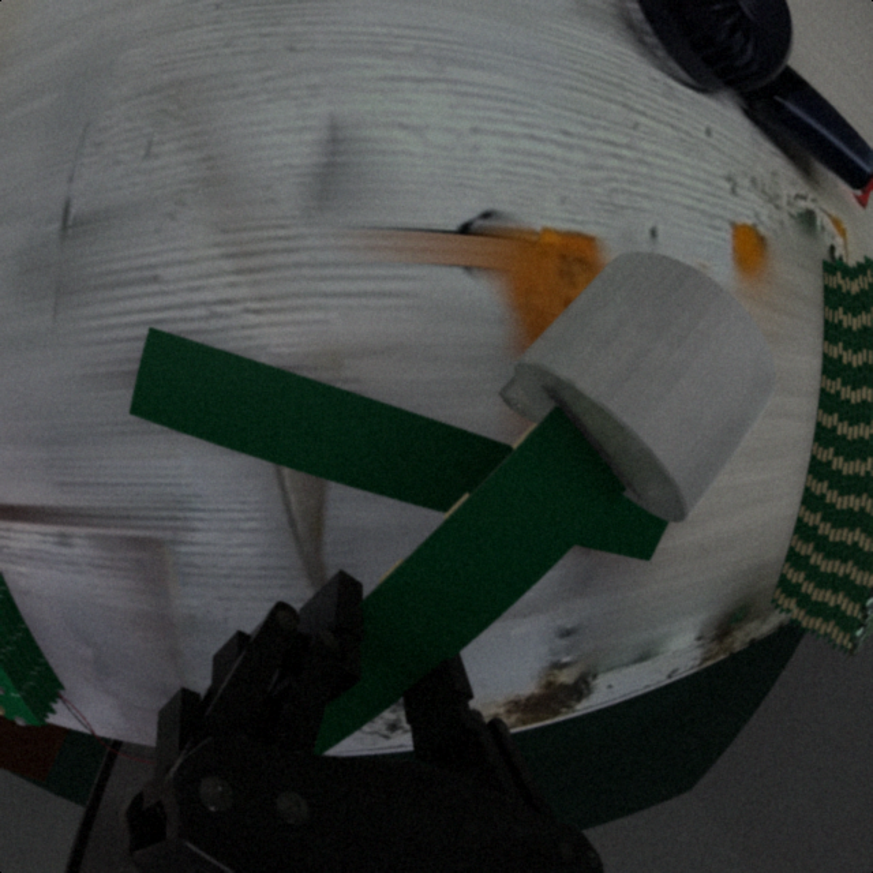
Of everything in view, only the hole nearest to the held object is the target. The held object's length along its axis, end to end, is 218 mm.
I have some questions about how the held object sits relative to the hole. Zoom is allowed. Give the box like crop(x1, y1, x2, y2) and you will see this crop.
crop(350, 280, 770, 700)
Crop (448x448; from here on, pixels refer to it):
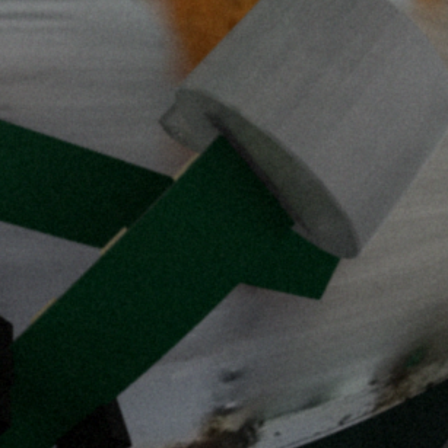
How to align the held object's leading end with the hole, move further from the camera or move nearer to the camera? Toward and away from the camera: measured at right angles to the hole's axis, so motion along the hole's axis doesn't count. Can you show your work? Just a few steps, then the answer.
Leading end at (259, 179), hole at (262, 177)
Gap along the axis ≈ 0.4 mm
Pushed straight in, it lands at (260, 178)
Its miss has a component of 2.2 px further from the camera
Scale that way ≈ 0.96 px/mm
Offset = 2.2 / 0.96 = 2.3 mm
=> nearer
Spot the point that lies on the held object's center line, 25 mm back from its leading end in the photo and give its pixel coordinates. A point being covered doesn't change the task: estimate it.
(181, 261)
